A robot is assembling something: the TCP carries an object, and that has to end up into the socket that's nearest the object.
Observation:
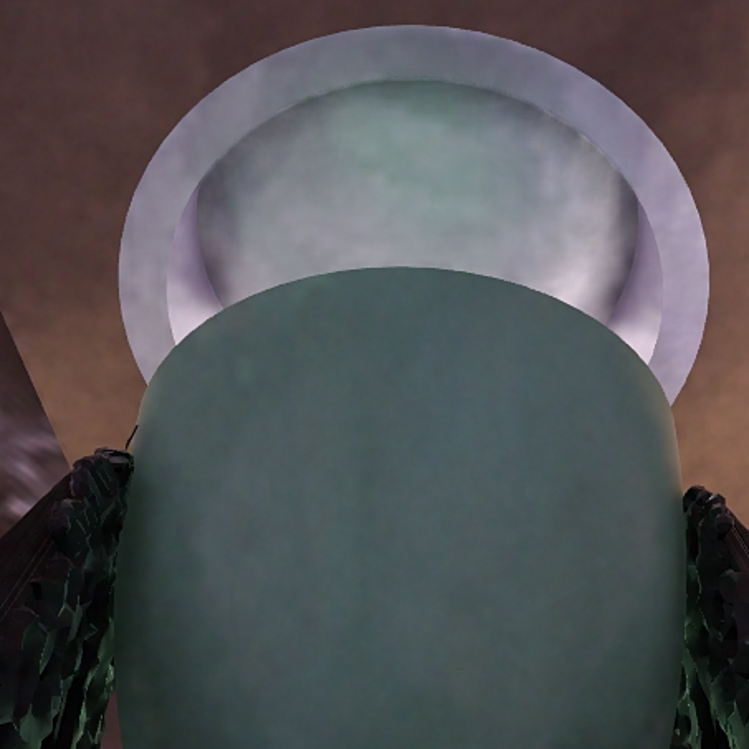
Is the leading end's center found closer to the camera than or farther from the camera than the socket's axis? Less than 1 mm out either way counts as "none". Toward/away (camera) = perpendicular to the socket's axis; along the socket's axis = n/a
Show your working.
Leading end at [409, 468], socket at [417, 315]
Gap along the axis ≈ 27.1 mm
Pushed straight in, it lands at [413, 338]
Its miss has a component of 23.2 px farther from the camera
Scale that way ≈ 6.3 px/mm
Offset = 23.2 / 6.3 = 3.7 mm
Answer: Farther
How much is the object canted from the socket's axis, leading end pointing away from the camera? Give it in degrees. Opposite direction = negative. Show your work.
If it were straight, the object would be seen about 40° from end-on
It's seen about 51° from end-on
Its back end leans 51 - 40 = 11° farther from the camera, so its leading end points closer to the camera
Answer: -11
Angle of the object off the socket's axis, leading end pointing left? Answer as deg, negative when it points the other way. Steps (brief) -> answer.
Leading end at [409, 468]
30 mm back along its center line: [400, 714]
If it were straight, that would be at [403, 678]
The difference has a component of 2.2 px left
At about 10.73 px/mm, that's 2.2 / 10.73 = 0.2 mm
Its back end leans asin(0.2 / 30) = 0° that way
Answer: 0
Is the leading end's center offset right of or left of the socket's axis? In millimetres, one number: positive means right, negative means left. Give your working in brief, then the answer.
Leading end at [409, 468], socket at [417, 315]
Gap along the axis ≈ 27.1 mm
Pushed straight in, it lands at [413, 338]
Its miss has a component of 3.8 px left
Scale that way ≈ 7.48 px/mm
Offset = 3.8 / 7.48 = 0.5 mm
Answer: -0.5
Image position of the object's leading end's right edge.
[672, 475]
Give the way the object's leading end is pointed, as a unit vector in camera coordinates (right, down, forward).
[-0.02, -0.70, 0.71]
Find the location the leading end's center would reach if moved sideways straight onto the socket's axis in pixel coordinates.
[414, 443]
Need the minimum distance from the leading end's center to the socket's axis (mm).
3.7 mm
